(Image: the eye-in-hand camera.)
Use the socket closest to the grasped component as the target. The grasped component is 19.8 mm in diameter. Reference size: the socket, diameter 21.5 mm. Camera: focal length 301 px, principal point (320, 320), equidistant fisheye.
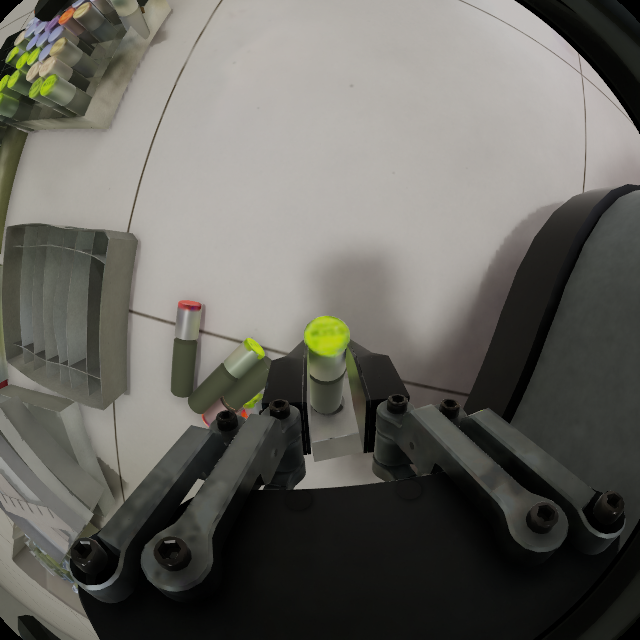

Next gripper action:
Tilt the grasped component's back end 17° to the far side, pivoting on its leading end. Shift the grasped component 1.5 mm right and 1.2 mm to the far side. Then guide it straight in.
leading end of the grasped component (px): (325, 400)
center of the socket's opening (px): (328, 402)
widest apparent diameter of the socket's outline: 33 px
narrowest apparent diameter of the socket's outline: 26 px
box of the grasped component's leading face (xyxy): [310, 386, 340, 414]
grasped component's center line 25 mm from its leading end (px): (326, 384)
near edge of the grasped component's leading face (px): (326, 414)
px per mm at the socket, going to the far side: 1.2
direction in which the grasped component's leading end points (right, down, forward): [0.01, 0.59, 0.81]
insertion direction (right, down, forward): [0.04, 0.80, 0.60]
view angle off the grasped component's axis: 21°
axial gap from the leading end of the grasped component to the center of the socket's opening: 3.9 mm
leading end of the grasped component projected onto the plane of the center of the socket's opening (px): (325, 403)
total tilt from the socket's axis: 17°
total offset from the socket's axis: 2.0 mm
